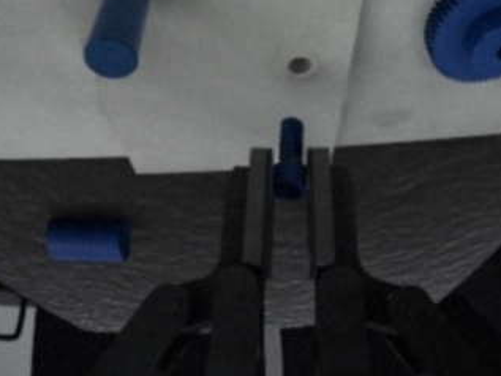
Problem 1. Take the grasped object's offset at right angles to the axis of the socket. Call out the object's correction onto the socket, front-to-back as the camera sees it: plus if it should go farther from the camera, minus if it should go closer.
+3 mm
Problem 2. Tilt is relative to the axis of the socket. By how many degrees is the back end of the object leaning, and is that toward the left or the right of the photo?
7.1°, toward the left.
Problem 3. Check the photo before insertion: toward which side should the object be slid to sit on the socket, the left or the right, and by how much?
The right, 6 mm
